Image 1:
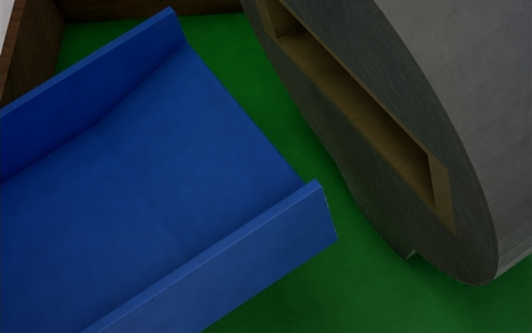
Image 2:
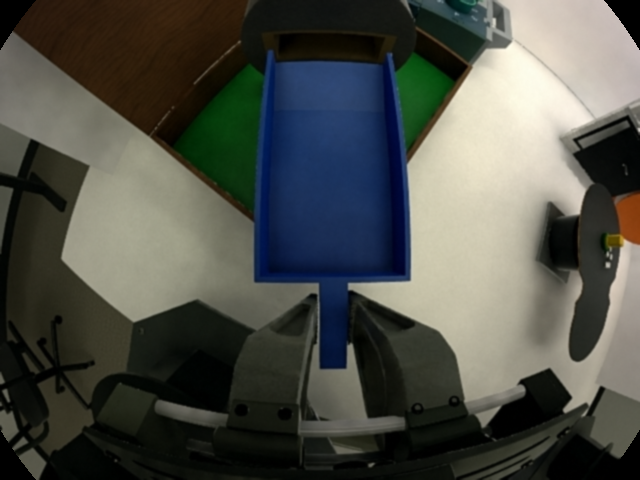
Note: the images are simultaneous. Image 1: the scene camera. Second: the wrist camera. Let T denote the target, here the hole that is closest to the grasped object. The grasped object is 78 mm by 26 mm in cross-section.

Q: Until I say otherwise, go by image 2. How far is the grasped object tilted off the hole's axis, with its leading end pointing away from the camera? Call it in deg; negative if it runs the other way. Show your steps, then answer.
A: Leading end at (329, 61)
50 mm back along its center line: (330, 122)
If it were straight, that would be at (332, 123)
The difference has a component of 0.4 px towards the camera
At about 0.78 px/mm, that's 0.4 / 0.78 = 0.5 mm
Its rear end leans asin(0.5 / 50) = 1° that way, so its leading end points away from the camera
=> 1

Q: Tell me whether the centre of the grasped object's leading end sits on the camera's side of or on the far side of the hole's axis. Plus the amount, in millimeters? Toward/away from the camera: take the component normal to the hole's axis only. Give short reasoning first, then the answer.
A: Image 2: leading end at (329, 61), hole at (328, 45)
Image 1: leading end at (251, 118), hole at (344, 91)
Let g be the gap along the axis, d the offset away from image 2's camera, and s the offset to the right in image 2
s ≈ -0.1 mm
In image 2 it looks 11.0 mm out along the axis: 0.7 g + 0.71 d = 11.0
In image 1 it looks 24.9 mm out along the axis: 0.97 g + 0.19 d - 0.16 s = 24.9
Solving: g = 28.0 mm, d = -12.1 mm
=> Camera's side, 12.1 mm

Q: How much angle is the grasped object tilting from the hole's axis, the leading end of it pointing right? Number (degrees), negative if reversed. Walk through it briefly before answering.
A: Leading end at (329, 61)
50 mm back along its center line: (330, 122)
If it were straight, that would be at (332, 123)
The difference has a component of 1.0 px left
At about 1.71 px/mm, that's 1.0 / 1.71 = 0.6 mm
Its rear end leans asin(0.6 / 50) = 1° that way, so its leading end points right
=> 1

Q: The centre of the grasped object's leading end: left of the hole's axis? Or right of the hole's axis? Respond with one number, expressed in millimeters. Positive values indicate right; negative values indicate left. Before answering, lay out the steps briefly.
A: Leading end at (329, 61), hole at (328, 45)
Gap along the axis ≈ 28.1 mm
Pushed straight in, it lands at (328, 34)
Its miss has a component of 0.1 px left
Scale that way ≈ 1.36 px/mm
Offset = 0.1 / 1.36 = 0.1 mm
=> -0.1

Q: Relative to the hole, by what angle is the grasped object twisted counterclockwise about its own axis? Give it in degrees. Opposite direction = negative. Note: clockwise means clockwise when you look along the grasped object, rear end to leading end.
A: 1
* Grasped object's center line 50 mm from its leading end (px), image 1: (92, 219)
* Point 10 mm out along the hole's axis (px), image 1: (315, 110)
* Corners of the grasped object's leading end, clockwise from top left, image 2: (268, 50), (391, 53), (382, 76), (273, 74)
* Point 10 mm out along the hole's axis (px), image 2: (329, 54)
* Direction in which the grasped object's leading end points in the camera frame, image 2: [0.00, -1.00, 0.05]
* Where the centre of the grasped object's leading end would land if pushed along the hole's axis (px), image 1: (335, 62)
